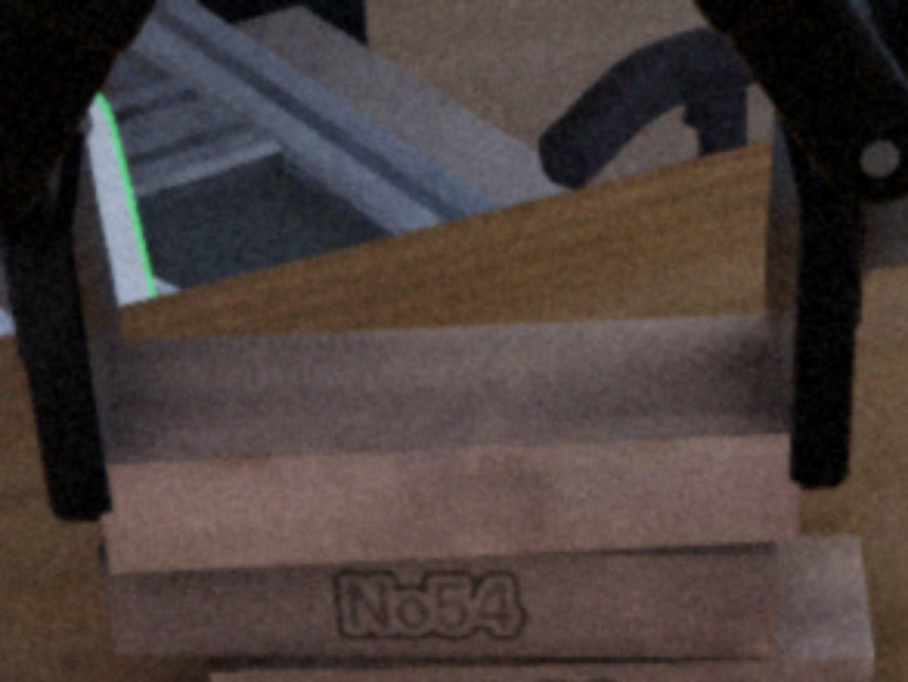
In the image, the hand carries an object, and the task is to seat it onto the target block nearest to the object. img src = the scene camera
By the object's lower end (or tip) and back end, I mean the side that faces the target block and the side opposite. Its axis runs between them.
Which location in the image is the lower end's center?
(455, 493)

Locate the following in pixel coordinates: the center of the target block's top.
(447, 490)

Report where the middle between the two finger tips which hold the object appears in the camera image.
(456, 513)

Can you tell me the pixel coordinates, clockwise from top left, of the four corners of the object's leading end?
(126, 446), (774, 417), (799, 541), (108, 575)

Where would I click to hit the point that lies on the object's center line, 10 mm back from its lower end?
(451, 419)

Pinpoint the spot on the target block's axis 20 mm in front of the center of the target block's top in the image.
(436, 339)

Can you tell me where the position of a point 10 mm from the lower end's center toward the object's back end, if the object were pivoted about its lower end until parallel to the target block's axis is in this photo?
(450, 418)

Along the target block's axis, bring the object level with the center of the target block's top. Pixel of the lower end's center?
(456, 499)

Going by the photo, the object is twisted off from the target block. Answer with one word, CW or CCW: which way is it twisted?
CCW

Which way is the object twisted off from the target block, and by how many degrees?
Counterclockwise, 6°

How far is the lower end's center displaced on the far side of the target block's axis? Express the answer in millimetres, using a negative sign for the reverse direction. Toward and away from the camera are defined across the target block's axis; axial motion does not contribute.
-1.8

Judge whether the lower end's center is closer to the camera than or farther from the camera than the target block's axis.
Closer

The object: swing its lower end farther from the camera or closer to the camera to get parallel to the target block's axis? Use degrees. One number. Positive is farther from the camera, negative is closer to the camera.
-1

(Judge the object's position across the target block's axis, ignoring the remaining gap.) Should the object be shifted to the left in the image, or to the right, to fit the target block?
It should be shifted to the left.

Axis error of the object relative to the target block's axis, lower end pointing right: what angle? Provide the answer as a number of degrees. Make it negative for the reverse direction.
-1
